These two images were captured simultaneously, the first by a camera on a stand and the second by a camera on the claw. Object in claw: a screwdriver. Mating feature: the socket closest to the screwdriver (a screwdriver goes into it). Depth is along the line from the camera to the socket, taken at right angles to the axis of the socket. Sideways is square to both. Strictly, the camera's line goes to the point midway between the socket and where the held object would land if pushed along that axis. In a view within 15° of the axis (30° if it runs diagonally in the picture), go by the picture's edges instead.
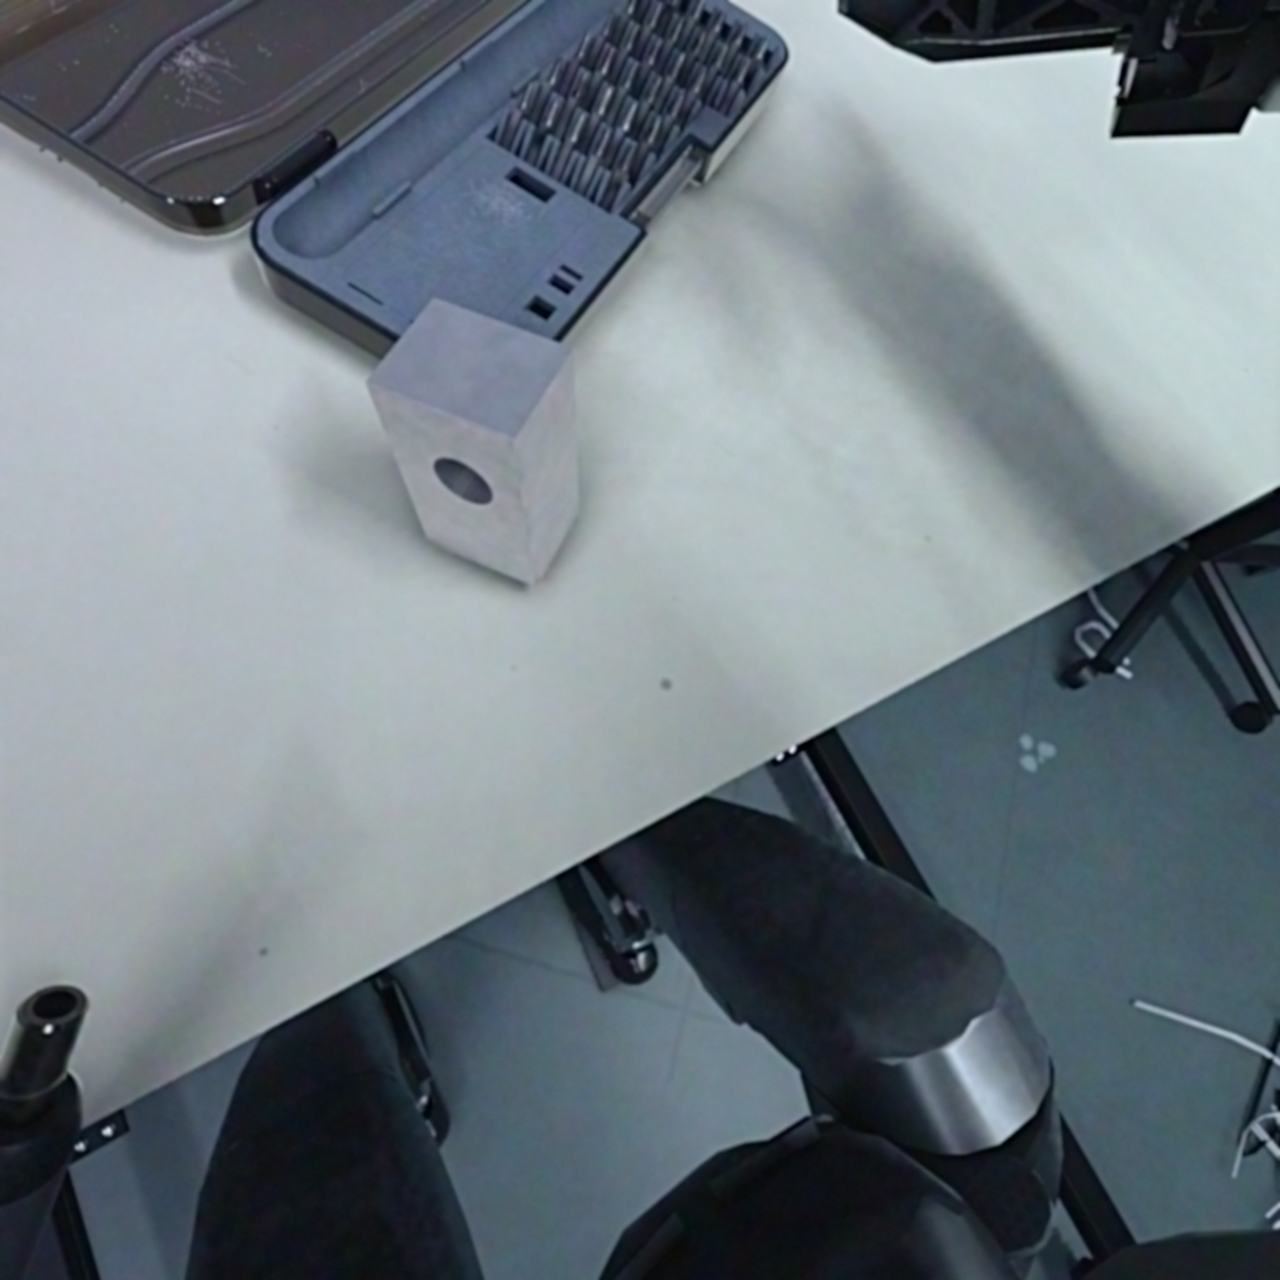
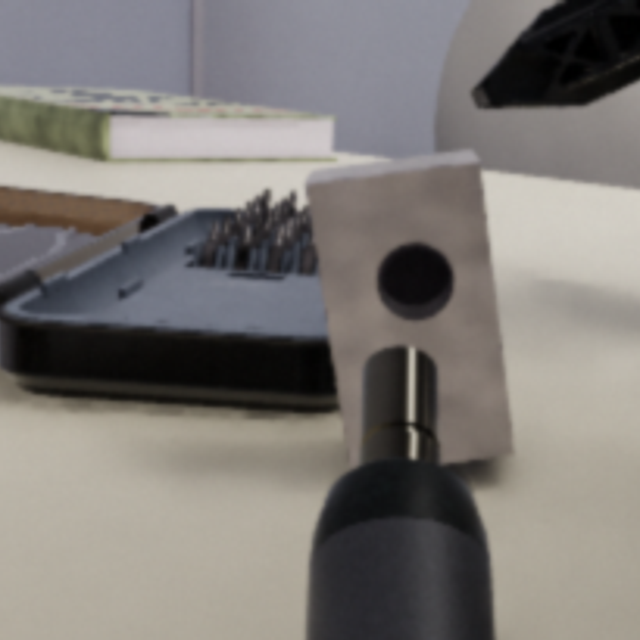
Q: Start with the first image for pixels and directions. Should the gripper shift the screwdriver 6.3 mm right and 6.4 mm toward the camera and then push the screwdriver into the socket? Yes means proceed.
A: No. That move goes the wrong way. Swing the screwdriver's back end 11° left and 32° toward the camera, pivoting on its leading end. Move the screwdriver 6.3 mm right and 6.4 mm away from the camera. Then push it straight in.

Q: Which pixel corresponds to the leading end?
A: (55, 1004)

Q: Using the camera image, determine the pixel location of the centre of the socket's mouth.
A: (463, 482)

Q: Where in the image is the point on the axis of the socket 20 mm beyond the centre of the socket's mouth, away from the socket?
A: (412, 558)

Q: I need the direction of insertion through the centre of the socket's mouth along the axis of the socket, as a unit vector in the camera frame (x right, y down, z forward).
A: [0.39, -0.83, 0.41]

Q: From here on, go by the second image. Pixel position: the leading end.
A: (399, 369)

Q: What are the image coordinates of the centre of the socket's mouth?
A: (415, 282)

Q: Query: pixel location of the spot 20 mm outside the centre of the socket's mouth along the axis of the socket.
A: (417, 303)

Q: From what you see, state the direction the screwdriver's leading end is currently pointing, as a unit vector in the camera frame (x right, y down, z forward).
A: [-0.04, -0.77, 0.64]

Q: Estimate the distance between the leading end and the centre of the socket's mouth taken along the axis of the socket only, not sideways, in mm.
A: 101.8

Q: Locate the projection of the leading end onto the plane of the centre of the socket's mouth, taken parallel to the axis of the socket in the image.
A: (394, 234)

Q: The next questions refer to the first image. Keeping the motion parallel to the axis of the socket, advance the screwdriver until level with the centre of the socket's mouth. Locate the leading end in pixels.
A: (444, 449)

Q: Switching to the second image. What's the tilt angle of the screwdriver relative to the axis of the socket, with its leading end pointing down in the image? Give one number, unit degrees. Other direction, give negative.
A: -34

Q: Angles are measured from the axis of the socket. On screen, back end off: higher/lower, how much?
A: Lower, 34°

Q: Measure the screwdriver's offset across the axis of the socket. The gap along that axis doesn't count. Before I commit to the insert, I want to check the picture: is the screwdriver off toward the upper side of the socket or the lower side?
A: It's off toward the upper side in the picture.

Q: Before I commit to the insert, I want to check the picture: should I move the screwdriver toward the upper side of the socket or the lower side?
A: Move it toward the lower side in the picture.
